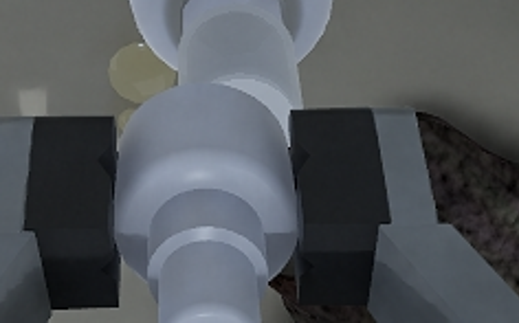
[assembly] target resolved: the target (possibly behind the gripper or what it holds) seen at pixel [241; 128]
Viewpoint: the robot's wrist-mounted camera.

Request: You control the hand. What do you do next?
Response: Swing the grasped object's tail end 3 degrees nearer to the camera, pivoting on its leading end. Move the grasped object 5.3 mm to the right and 3.0 mm further from the camera. Then push it straight on.
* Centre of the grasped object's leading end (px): (203, 157)
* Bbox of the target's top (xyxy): [183, 75, 300, 179]
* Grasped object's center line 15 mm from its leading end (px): (205, 231)
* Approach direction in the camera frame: [0.06, -0.31, 0.95]
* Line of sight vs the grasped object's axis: 34 degrees
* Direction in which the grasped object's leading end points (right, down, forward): [0.04, -0.36, 0.93]
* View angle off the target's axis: 30 degrees
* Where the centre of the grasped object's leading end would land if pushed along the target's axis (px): (202, 110)
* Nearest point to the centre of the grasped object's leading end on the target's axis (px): (245, 176)
